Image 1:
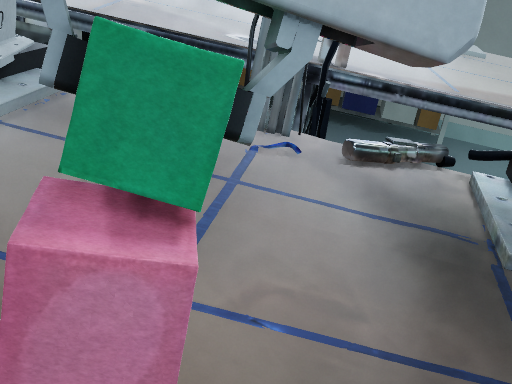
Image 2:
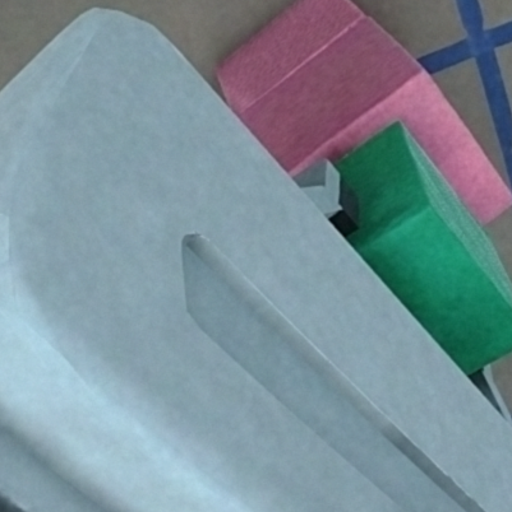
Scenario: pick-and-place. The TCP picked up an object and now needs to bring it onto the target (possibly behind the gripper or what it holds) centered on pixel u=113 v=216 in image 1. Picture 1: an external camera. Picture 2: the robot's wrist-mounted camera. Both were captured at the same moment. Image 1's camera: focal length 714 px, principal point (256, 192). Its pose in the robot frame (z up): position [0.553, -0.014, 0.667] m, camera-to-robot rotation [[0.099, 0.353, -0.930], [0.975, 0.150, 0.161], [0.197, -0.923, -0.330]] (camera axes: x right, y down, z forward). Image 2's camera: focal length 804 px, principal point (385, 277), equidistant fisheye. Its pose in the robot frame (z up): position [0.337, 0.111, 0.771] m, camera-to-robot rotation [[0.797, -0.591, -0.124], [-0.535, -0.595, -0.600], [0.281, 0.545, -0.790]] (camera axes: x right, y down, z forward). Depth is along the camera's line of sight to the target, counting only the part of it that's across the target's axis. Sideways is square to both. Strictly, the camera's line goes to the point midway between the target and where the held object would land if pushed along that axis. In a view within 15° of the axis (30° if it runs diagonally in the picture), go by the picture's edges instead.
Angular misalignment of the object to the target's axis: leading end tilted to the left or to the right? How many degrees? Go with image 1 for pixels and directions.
left, 8°
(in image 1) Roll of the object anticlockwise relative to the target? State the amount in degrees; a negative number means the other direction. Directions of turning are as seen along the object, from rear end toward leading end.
1
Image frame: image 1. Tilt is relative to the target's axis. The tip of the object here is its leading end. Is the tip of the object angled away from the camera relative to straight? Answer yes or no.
no
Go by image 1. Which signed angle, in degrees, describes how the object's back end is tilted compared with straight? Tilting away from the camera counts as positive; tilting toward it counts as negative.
+7°
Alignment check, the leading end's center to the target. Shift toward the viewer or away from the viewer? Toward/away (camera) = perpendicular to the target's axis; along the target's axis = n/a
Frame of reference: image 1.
toward
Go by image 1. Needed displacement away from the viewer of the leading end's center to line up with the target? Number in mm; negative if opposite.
-10
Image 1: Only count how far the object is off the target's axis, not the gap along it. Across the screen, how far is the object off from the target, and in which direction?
4 mm to the right
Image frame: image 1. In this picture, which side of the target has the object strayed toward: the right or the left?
It has strayed toward the right.
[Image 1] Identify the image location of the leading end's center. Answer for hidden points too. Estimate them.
(132, 175)
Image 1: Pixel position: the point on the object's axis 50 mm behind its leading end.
(174, 37)
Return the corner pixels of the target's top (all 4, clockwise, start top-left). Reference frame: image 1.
(42, 174), (196, 197), (200, 266), (6, 240)
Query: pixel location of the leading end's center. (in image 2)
(372, 230)
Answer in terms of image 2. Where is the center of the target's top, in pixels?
(396, 198)
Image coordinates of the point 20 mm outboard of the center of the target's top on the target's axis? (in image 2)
(416, 231)
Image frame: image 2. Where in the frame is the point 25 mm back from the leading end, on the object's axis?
(380, 276)
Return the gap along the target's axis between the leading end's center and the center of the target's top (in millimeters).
12 mm
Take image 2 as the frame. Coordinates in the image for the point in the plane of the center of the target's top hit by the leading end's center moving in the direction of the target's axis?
(361, 210)
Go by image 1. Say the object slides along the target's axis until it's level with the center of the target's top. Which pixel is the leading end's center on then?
(127, 206)
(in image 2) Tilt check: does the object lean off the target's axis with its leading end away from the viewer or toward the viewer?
away
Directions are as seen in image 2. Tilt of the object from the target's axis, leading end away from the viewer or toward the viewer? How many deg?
away, 7°
